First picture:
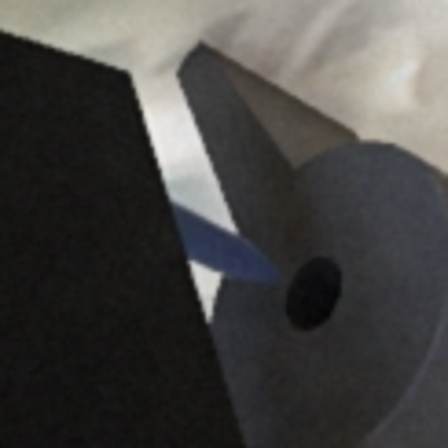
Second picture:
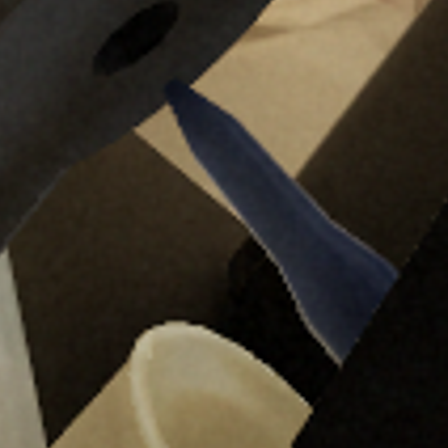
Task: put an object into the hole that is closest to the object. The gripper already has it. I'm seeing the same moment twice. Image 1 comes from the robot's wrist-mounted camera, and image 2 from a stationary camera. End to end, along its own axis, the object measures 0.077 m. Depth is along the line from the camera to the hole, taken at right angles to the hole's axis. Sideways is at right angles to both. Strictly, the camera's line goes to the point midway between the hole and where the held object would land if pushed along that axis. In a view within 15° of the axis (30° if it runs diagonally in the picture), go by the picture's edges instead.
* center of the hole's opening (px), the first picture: (313, 292)
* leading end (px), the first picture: (276, 277)
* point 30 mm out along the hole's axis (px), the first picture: (147, 207)
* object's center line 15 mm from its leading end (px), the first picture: (193, 237)
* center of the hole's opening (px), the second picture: (136, 38)
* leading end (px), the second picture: (169, 84)
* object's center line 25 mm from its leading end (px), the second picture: (331, 274)
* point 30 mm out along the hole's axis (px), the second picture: (325, 265)
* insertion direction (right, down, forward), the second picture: [-0.56, -0.70, 0.44]
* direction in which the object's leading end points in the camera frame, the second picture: [-0.58, -0.71, 0.41]
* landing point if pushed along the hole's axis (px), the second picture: (137, 44)
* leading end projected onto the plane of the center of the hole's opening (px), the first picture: (306, 292)
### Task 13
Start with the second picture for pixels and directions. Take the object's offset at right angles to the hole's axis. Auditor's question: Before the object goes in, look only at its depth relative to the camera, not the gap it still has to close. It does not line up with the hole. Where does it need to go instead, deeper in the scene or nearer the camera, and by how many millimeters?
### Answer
Nearer the camera, 1.6 mm
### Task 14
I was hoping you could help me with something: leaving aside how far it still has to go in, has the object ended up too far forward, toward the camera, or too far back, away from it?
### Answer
back
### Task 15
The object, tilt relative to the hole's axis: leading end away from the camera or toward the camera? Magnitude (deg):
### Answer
toward, 2°
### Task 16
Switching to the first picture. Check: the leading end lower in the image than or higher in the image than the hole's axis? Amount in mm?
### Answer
lower, 0.5 mm
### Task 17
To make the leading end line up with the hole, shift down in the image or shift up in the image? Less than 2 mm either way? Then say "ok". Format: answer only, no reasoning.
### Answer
ok
